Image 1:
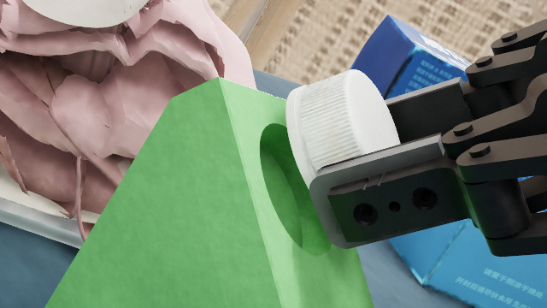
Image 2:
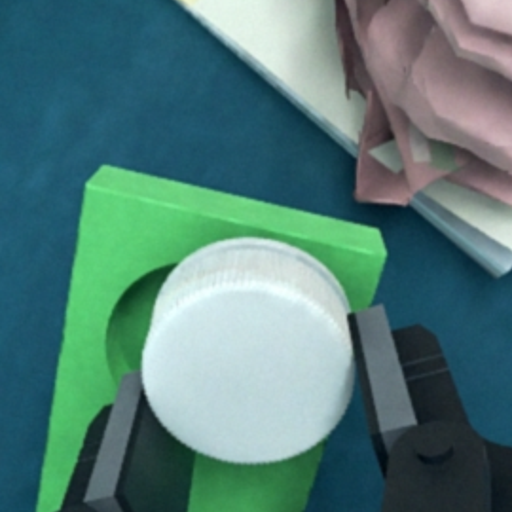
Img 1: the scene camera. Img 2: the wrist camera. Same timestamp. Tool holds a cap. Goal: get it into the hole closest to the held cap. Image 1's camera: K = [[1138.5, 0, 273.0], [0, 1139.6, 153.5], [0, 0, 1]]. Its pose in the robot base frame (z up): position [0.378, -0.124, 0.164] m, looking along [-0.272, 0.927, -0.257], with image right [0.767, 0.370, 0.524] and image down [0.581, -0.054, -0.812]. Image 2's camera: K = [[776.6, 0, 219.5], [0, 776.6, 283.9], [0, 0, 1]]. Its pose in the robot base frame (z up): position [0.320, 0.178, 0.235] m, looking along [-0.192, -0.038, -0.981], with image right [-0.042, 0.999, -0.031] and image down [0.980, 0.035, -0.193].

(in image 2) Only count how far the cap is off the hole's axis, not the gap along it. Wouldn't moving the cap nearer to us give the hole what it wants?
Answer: No

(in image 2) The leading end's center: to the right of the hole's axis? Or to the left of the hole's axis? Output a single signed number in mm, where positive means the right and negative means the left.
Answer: 9.0

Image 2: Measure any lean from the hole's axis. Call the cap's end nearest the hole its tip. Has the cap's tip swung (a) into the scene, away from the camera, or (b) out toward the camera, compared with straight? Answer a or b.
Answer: b

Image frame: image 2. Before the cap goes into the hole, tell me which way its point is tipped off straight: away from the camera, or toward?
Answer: Toward
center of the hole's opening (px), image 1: [297, 189]
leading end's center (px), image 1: [318, 151]
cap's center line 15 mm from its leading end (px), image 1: [365, 134]
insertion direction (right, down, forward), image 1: [-0.85, 0.35, 0.40]
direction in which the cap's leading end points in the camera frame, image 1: [-0.86, 0.32, 0.39]
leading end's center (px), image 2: [251, 329]
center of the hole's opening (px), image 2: [200, 352]
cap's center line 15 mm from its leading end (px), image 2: [247, 370]
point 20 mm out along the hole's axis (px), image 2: [187, 404]
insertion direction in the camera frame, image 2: [0.09, -0.38, 0.92]
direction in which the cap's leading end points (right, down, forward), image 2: [0.08, -0.42, 0.91]
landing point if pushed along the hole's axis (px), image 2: [252, 317]
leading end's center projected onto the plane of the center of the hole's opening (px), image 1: [301, 158]

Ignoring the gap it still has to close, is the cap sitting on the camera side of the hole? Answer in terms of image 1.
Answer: No

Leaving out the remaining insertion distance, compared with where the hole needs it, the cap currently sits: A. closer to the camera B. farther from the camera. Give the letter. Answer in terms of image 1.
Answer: B

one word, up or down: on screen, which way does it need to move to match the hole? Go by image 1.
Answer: down

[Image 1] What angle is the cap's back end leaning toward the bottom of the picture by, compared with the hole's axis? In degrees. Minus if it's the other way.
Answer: 2.2

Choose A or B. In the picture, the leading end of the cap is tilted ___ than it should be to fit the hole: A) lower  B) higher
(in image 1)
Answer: B
